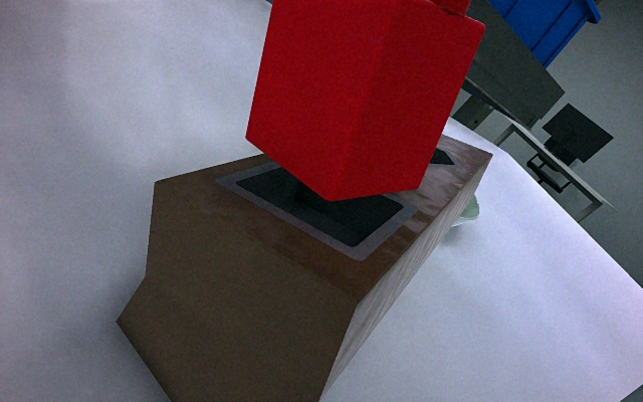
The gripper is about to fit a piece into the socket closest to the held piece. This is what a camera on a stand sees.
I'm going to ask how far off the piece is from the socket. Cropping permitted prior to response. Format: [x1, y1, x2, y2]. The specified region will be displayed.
[180, 0, 550, 370]
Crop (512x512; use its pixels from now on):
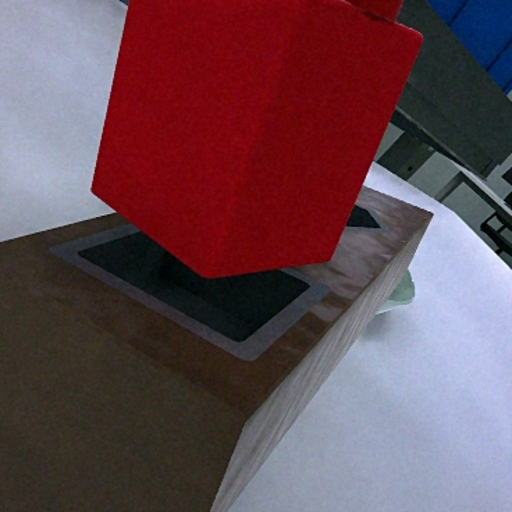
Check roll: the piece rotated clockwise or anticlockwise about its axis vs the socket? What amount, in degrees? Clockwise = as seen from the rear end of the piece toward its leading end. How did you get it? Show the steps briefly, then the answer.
Across its leading end, its midline runs from (158, 190) to (277, 270)
Matched to the socket, that would run from (139, 192) to (292, 264)
So it's rolled about 18° clockwise
Answer: clockwise, 18°
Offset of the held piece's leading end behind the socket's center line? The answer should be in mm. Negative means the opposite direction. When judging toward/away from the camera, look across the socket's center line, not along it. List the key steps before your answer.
Leading end at (211, 226), socket at (201, 270)
Gap along the axis ≈ 8.2 mm
Pushed straight in, it lands at (198, 268)
Its miss has a component of 0.5 px away from the viewer
Scale that way ≈ 2.34 px/mm
Offset = 0.5 / 2.34 = 0.2 mm
Answer: 0.2
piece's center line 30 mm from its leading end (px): (269, 40)
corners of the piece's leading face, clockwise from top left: (86, 190), (216, 190), (333, 261), (204, 281)
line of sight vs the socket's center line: 66°
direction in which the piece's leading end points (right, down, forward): [-0.27, 0.87, 0.42]
